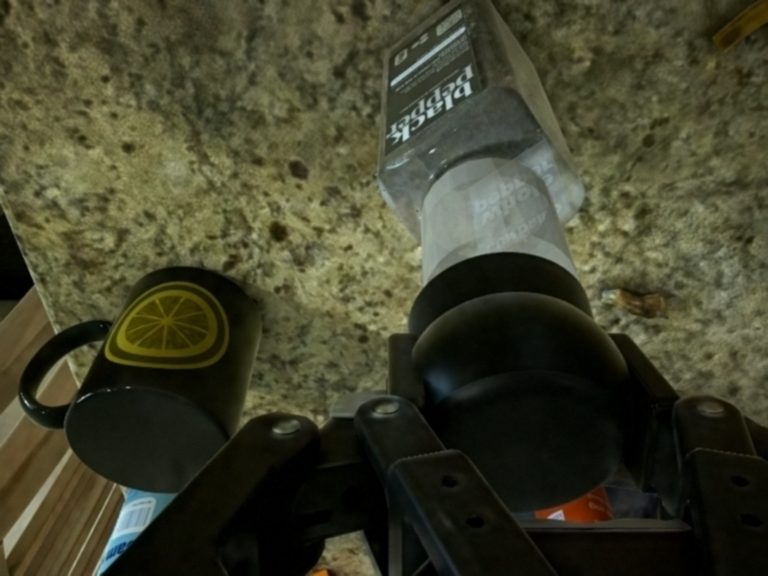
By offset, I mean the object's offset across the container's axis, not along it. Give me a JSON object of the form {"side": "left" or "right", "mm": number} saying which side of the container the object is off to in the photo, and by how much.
{"side": "left", "mm": 2.0}

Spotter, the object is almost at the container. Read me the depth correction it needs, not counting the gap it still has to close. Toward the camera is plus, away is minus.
+1.8 mm

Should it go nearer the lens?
Yes

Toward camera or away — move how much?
1.8 mm toward the camera.
